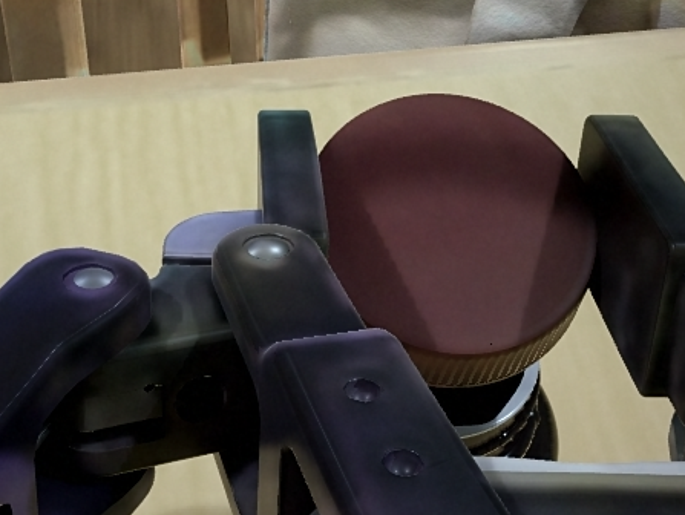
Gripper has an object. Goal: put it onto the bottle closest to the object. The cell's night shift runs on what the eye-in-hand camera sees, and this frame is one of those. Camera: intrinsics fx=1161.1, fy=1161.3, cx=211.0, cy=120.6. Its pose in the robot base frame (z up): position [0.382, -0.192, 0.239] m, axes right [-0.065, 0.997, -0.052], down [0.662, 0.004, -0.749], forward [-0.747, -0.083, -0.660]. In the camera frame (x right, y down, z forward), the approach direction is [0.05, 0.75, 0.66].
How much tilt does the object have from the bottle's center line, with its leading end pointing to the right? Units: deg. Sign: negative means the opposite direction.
-6
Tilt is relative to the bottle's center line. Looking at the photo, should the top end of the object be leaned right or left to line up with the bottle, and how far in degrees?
Left, 6°
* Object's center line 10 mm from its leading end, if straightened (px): x=443, y=199
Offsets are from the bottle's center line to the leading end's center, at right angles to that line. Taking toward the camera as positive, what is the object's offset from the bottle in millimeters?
2.9 mm
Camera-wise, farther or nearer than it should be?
Nearer
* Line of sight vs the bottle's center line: 38 deg
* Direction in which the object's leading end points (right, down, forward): [0.00, 0.52, 0.85]
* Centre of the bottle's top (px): x=428, y=343
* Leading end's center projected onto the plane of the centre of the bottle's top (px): x=425, y=357
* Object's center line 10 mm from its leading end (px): x=449, y=217
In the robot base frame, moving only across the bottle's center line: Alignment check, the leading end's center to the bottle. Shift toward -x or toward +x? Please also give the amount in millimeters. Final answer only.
-x, 2.8 mm
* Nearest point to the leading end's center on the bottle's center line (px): x=440, y=234
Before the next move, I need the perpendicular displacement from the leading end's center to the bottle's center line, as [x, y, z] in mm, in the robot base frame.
[-2.8, 0.7, 0.0]
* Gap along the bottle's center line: 25.6 mm
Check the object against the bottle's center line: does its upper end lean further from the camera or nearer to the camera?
Nearer
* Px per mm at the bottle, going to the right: 6.4
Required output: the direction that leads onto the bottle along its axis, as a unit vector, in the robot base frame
[0.00, 0.00, -1.00]
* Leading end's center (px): x=437, y=248
